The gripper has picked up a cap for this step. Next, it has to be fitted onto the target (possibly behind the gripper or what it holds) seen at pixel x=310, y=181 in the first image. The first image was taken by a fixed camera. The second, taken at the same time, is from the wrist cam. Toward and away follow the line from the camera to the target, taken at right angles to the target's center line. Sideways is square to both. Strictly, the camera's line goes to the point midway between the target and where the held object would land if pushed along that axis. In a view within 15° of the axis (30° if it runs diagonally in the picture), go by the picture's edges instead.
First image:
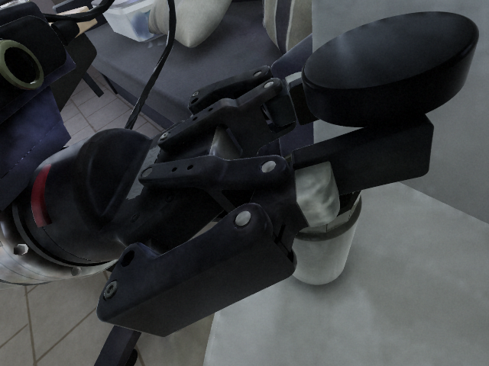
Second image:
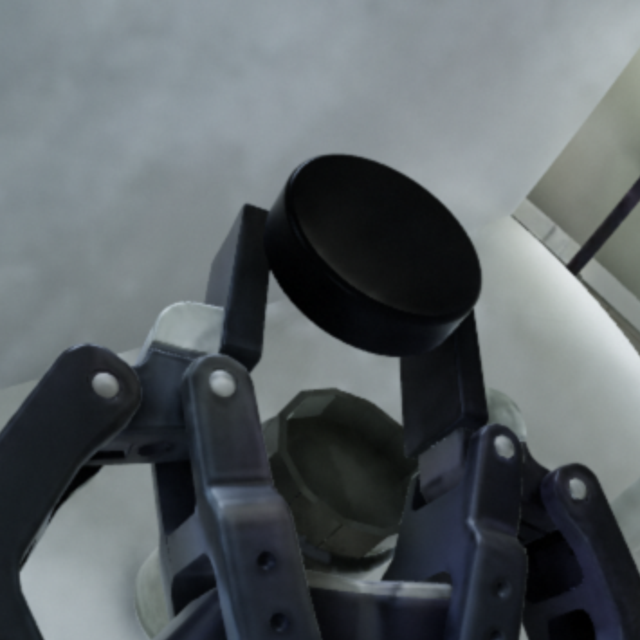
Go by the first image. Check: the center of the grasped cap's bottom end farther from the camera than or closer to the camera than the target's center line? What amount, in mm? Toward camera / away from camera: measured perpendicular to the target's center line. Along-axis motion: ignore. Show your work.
The first image: leading end at (375, 84), target at (310, 181)
The second image: leading end at (362, 267), target at (359, 458)
Let g be the gap along the axis, d the offset away from the first image's camera, and s the offset to the right in the first image
s ≈ 19.3 mm
In the first image it looks 32.0 mm out along the axis: 0.59 g + 0.79 d - 0.13 s = 32.0
In the second image it looks 28.9 mm out along the axis: 0.76 g - 0.28 d + 0.58 s = 28.9
Solving: g = 30.9 mm, d = 20.6 mm
So: farther, 20.6 mm

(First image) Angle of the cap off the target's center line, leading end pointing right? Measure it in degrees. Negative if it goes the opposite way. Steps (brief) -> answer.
Leading end at (375, 84)
10 mm back along its center line: (375, 54)
If it were straight, that would be at (381, 54)
The difference has a component of 6.0 px left
At about 3.75 px/mm, that's 6.0 / 3.75 = 1.6 mm
Its rear end leans asin(1.6 / 10) = 9° that way, so its leading end points right
So: 9

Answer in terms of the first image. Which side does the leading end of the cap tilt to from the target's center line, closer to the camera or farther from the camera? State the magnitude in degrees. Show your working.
If it were straight, the cap would be seen about 58° from end-on
It's seen about 60° from end-on
Its rear end leans 60 - 58 = 2° farther from the camera, so its leading end points closer to the camera
So: closer, 2°
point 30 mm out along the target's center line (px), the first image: (308, 126)
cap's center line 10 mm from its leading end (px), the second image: (386, 235)
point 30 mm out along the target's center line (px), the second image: (442, 372)
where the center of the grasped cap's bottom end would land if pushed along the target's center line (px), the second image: (291, 360)
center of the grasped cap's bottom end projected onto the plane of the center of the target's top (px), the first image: (361, 148)
